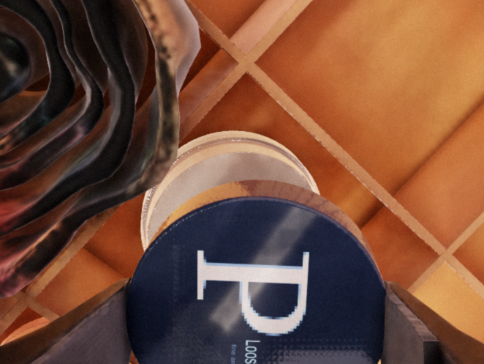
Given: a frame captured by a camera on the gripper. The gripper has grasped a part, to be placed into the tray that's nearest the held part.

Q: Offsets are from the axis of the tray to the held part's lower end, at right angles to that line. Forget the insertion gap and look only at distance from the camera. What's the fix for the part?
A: Move it toward the camera.

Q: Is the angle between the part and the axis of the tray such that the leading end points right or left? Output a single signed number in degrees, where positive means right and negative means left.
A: 11

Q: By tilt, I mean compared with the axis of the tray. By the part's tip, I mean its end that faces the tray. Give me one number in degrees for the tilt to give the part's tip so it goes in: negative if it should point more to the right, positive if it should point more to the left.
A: +11°

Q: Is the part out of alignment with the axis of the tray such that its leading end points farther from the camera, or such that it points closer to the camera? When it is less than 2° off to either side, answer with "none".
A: farther

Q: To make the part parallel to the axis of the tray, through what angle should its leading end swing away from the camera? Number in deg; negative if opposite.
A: -5
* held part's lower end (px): (259, 294)
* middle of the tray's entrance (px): (251, 276)
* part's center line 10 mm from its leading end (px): (257, 314)
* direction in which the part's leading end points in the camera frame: [0.01, -0.24, 0.97]
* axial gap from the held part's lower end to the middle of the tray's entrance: 8.0 mm
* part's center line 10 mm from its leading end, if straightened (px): (266, 314)
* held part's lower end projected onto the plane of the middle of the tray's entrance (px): (254, 280)
